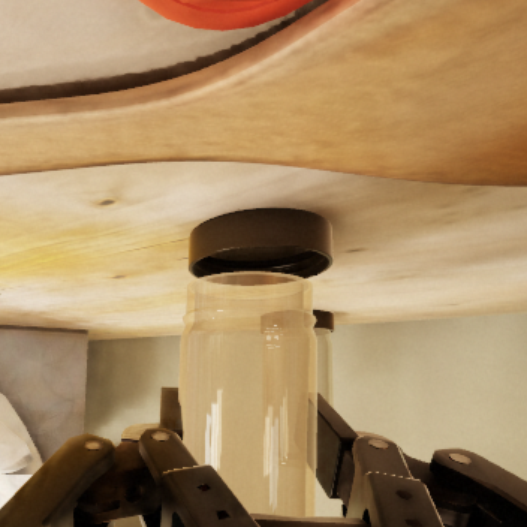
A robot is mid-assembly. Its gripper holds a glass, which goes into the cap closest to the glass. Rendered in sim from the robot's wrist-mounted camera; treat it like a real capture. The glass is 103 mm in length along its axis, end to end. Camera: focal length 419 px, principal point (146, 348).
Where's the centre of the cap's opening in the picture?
(257, 268)
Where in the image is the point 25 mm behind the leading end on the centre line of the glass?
(246, 356)
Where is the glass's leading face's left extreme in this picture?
(187, 289)
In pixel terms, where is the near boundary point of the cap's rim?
(258, 246)
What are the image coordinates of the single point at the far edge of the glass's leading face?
(248, 301)
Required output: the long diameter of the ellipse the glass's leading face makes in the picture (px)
125
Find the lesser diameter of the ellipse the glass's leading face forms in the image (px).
30
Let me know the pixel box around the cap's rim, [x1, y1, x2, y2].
[191, 246, 328, 285]
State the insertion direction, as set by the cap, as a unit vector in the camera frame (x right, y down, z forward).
[0.02, -1.00, 0.10]
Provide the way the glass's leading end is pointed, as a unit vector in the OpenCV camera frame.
[0.05, -0.99, 0.09]
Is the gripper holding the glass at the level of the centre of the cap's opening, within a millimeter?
no
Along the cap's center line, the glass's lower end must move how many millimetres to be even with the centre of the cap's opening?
5.9 mm
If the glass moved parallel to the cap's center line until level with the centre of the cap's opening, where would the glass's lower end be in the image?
(247, 272)
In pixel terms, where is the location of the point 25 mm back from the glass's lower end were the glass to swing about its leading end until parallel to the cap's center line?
(247, 356)
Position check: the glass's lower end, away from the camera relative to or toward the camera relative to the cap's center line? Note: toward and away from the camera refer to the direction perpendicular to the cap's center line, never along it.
away
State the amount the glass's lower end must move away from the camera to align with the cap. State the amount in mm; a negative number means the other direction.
-4.4
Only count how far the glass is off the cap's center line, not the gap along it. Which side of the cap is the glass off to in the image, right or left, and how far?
Left, 3.5 mm
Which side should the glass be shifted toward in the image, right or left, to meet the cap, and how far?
Right, 3.5 mm
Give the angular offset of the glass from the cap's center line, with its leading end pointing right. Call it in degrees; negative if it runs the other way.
1
